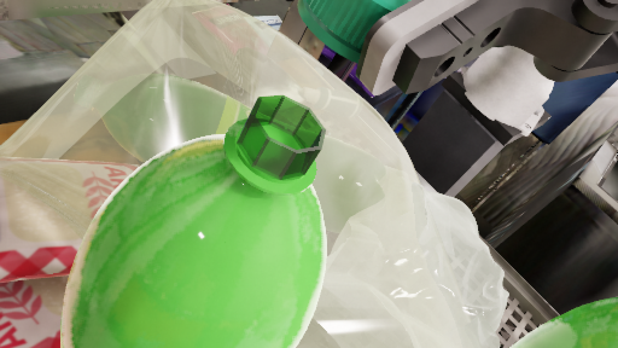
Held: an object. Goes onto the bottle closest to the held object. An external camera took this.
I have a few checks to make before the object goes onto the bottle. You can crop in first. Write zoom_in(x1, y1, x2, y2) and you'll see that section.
zoom_in(180, 0, 430, 250)
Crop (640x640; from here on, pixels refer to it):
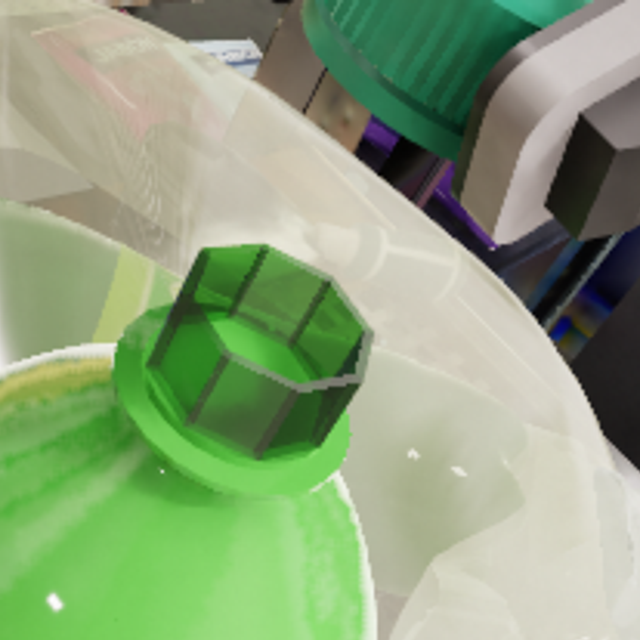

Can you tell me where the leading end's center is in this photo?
[431, 76]

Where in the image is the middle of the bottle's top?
[281, 313]

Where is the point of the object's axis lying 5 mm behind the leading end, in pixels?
[456, 38]

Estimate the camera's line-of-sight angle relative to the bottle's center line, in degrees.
53

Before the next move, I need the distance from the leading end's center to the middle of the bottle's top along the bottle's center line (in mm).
35.3

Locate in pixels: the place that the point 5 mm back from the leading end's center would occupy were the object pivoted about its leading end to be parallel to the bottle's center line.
[454, 37]

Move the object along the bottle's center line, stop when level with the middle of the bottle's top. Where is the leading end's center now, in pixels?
[296, 307]

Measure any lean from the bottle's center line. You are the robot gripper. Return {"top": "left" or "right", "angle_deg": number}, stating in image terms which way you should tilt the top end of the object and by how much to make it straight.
{"top": "left", "angle_deg": 2}

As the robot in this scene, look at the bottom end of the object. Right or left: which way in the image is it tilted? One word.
left

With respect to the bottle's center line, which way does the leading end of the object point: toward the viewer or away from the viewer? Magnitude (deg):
2° toward

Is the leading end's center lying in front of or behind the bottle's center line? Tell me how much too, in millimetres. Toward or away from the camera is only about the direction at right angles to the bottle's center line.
2.7 mm behind

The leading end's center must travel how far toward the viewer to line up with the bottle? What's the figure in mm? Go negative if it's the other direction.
+2.7
